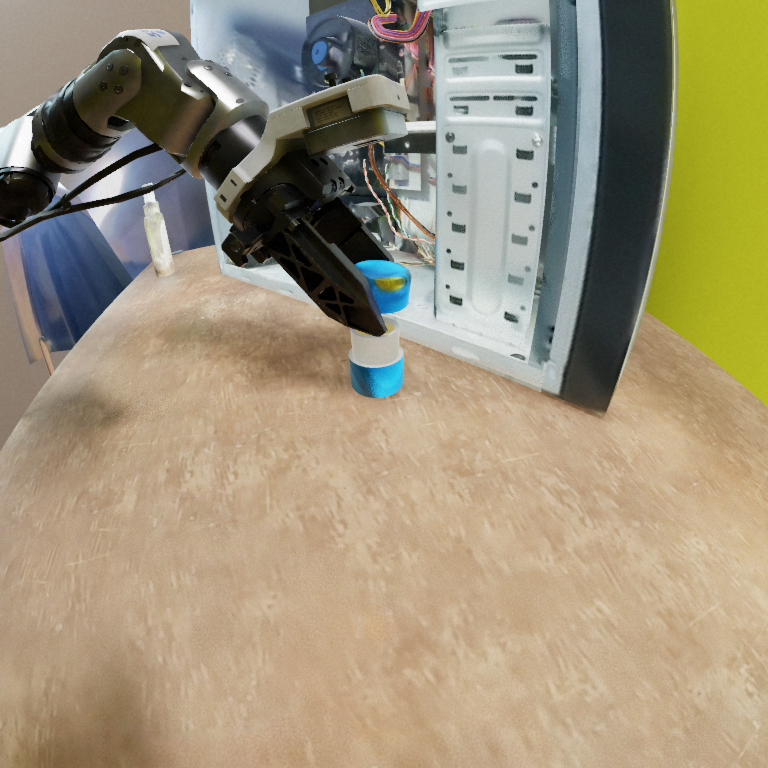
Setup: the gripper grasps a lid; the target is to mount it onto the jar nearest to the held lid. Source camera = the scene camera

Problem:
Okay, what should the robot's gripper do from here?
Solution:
Swing the lid's top 7 deg to the left and 2 deg further from the camera, pivoting on its leading end. Move the lid 3 mm to the left and 9 mm nearer to the camera. Then push it straight on.
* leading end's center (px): (378, 300)
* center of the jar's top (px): (374, 326)
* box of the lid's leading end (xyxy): [349, 288, 408, 314]
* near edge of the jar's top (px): (375, 338)
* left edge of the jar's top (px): (350, 327)
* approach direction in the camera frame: [0.03, 0.81, 0.58]
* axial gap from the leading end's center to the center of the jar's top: 12 mm
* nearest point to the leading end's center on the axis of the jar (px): (373, 307)
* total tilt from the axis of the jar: 7 deg
